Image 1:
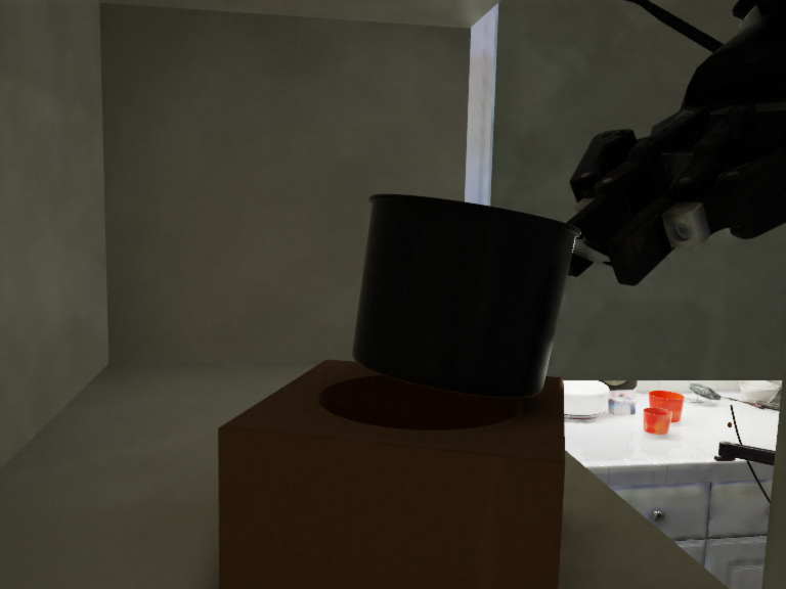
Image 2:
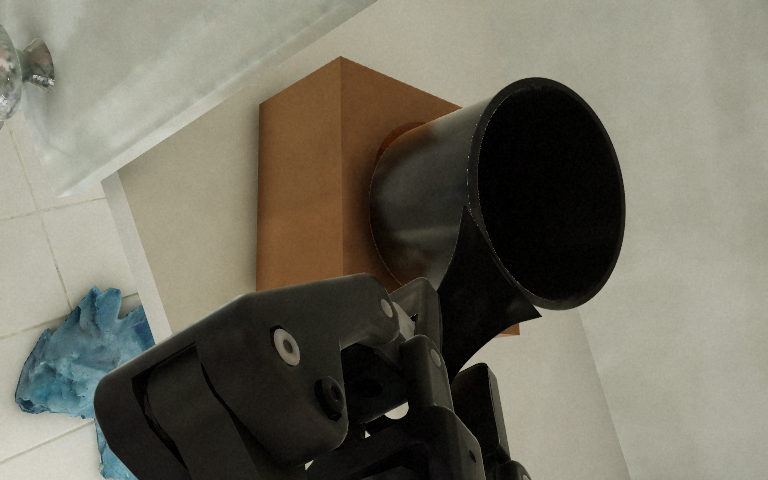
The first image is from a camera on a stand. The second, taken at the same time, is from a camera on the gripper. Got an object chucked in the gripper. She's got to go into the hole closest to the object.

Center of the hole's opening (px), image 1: (419, 398)
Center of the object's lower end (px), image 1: (445, 376)
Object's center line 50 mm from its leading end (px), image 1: (468, 243)
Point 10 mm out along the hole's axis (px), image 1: (420, 371)
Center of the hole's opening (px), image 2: (436, 206)
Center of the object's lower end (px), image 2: (436, 214)
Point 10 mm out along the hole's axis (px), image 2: (454, 200)
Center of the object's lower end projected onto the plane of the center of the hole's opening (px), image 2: (424, 218)
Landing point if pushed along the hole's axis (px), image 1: (444, 395)
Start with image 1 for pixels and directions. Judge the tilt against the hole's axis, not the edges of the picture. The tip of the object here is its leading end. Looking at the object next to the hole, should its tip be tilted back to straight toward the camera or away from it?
Its tip should be tilted back away from the camera.
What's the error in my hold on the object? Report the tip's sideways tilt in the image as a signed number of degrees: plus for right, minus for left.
-8°
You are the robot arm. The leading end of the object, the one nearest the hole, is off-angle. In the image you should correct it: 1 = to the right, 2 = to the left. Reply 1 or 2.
1
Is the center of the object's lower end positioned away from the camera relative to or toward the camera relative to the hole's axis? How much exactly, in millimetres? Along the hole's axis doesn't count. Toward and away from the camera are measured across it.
Away, 5.2 mm
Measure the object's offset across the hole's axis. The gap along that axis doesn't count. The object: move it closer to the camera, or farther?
Closer
